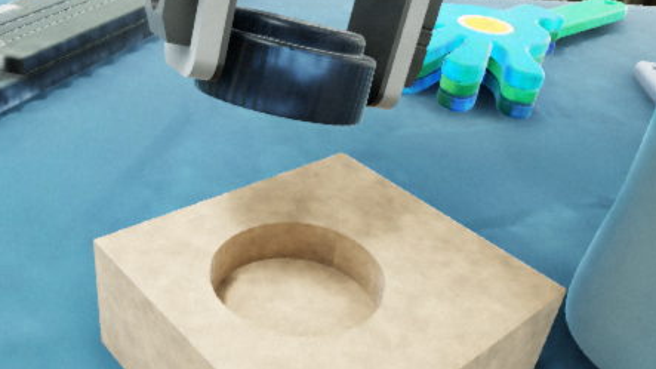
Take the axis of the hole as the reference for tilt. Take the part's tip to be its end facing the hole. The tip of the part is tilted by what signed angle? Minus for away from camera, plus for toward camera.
+17°
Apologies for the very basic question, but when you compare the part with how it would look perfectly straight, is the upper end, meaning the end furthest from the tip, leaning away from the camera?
Yes
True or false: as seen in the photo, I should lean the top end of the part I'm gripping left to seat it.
True
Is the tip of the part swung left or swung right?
It's swung left.
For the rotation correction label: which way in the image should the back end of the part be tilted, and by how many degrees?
Left, 7°
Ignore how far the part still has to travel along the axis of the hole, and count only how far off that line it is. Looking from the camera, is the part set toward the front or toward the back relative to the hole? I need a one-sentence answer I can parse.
It is set toward the back.
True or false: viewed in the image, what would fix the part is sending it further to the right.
True
